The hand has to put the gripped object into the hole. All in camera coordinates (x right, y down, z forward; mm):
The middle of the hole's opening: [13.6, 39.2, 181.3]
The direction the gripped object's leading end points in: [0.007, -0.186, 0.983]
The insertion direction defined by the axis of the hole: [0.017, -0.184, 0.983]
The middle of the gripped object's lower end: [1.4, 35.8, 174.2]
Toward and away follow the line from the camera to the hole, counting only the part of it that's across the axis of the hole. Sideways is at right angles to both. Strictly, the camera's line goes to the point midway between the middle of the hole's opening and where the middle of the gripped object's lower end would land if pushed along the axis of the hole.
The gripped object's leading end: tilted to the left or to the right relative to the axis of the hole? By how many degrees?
1° left

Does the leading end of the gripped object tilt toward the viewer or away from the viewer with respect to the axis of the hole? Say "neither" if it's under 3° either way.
neither

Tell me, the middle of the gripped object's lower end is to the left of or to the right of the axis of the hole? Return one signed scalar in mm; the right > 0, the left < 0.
-12

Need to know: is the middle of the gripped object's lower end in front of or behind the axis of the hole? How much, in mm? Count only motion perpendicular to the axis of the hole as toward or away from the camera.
5 mm in front
